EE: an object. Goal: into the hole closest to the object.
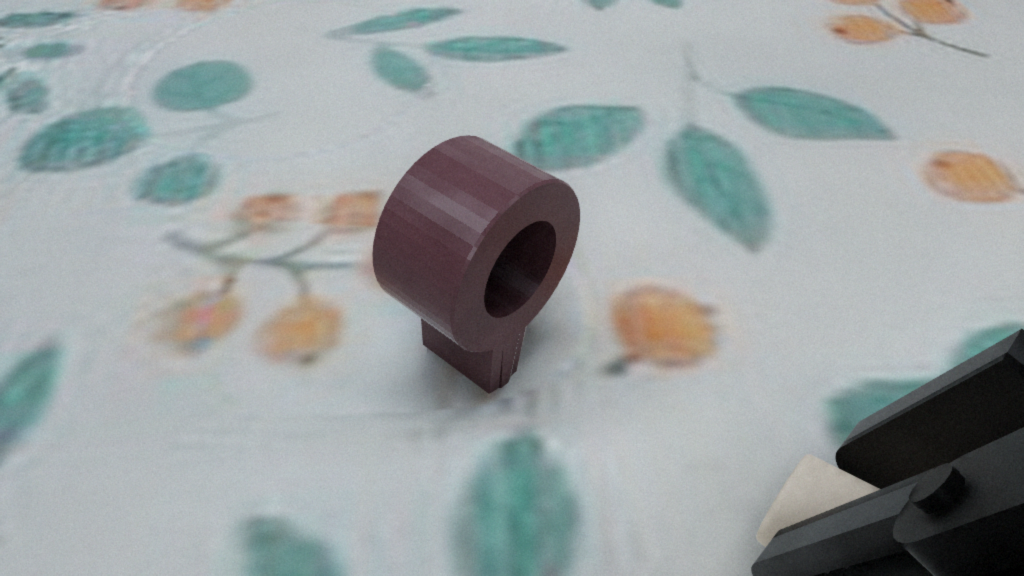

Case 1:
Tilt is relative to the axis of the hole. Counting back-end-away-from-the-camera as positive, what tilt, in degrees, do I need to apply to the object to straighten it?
2 degrees
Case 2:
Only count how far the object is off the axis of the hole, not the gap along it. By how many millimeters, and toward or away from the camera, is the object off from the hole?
11 mm away from the camera.
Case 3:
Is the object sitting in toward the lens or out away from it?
out
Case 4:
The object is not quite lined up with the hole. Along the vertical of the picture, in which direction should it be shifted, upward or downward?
Upward
